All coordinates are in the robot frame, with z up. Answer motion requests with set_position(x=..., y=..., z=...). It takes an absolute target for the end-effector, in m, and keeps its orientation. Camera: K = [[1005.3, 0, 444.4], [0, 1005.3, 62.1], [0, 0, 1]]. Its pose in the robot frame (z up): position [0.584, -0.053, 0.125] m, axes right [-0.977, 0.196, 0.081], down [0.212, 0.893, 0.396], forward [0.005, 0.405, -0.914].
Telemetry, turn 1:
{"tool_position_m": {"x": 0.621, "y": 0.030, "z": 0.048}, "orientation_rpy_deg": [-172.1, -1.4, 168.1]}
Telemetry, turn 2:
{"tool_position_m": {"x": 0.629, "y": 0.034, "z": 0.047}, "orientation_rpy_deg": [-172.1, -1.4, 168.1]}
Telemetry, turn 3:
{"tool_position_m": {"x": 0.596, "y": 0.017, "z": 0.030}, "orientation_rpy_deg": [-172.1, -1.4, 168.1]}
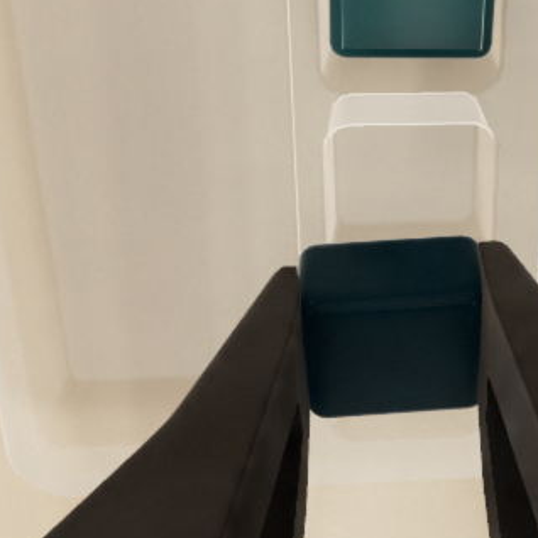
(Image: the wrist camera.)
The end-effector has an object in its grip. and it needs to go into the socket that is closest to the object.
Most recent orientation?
[-172.1, -1.4, 168.1]
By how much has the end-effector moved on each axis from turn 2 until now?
{"x": -0.033, "y": -0.017, "z": -0.017}
